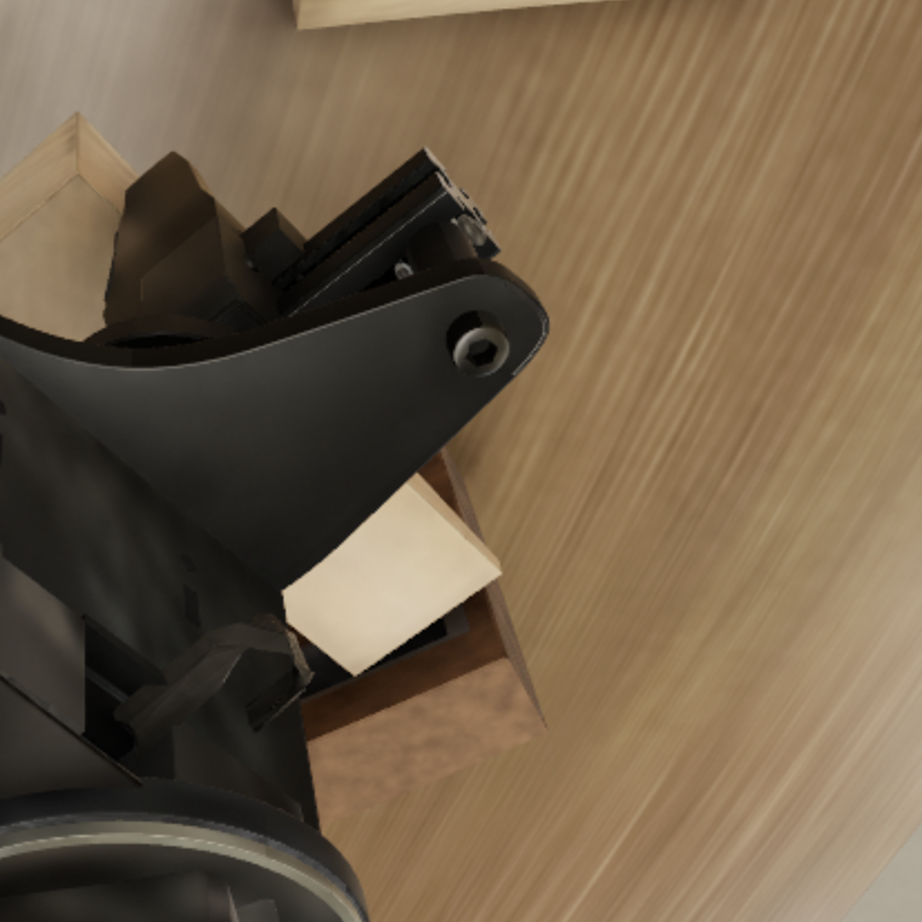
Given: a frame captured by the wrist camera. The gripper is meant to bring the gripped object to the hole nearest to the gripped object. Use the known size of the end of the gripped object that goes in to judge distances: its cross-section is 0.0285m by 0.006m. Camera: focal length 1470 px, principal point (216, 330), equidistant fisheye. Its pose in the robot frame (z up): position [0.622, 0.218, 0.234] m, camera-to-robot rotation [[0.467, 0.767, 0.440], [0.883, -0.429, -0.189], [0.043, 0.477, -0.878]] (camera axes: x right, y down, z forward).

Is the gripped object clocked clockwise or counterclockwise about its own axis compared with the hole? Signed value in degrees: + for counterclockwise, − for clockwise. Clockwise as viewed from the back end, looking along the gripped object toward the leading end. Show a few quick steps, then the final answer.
Across its leading end, its midline runs from (355, 670) to (503, 569)
Matched to the hole, that would run from (355, 671) to (503, 568)
So it's rolled about 1° clockwise
So: -1

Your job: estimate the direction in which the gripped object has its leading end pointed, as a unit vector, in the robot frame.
[0.97, 0.24, 0.02]

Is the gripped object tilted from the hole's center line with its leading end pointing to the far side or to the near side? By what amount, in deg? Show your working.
If it were straight, the gripped object would be seen about 50° from end-on
It's seen about 55° from end-on
Its back end leans 55 - 50 = 5° to the far side, so its leading end points to the near side
So: Near side, 5°

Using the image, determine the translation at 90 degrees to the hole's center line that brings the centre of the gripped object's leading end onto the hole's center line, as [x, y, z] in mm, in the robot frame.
[0.0, -16.0, -8.6]

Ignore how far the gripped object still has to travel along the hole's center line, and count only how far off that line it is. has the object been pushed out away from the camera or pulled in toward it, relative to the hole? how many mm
pulled in toward the camera, 12.0 mm

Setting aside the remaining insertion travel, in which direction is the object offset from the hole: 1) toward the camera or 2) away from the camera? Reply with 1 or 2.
1

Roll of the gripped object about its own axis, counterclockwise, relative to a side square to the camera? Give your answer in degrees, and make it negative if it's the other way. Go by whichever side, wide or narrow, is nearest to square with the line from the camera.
-21

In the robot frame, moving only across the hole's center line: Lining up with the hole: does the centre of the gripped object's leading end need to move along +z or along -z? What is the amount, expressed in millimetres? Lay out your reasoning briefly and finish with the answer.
Move right ≈ -13.6 mm, along [0.00, 0.97, -0.22]
Move to the far side ≈ 12.0 mm, along [0.00, -0.22, -0.97]
z: -13.6 × -0.22 + 12.0 × -0.97 = -8.6 mm
So: -z, 8.6 mm

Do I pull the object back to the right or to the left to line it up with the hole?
left
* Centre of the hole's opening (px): (346, 655)
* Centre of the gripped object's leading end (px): (428, 621)
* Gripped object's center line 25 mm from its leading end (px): (325, 524)
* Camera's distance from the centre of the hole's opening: 24.0 cm
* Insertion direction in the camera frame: [0.47, 0.77, 0.44]
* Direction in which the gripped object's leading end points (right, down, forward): [0.66, 0.65, 0.37]
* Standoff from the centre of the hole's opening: 7.1 mm
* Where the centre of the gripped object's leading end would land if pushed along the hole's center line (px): (445, 651)
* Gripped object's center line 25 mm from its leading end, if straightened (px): (360, 506)
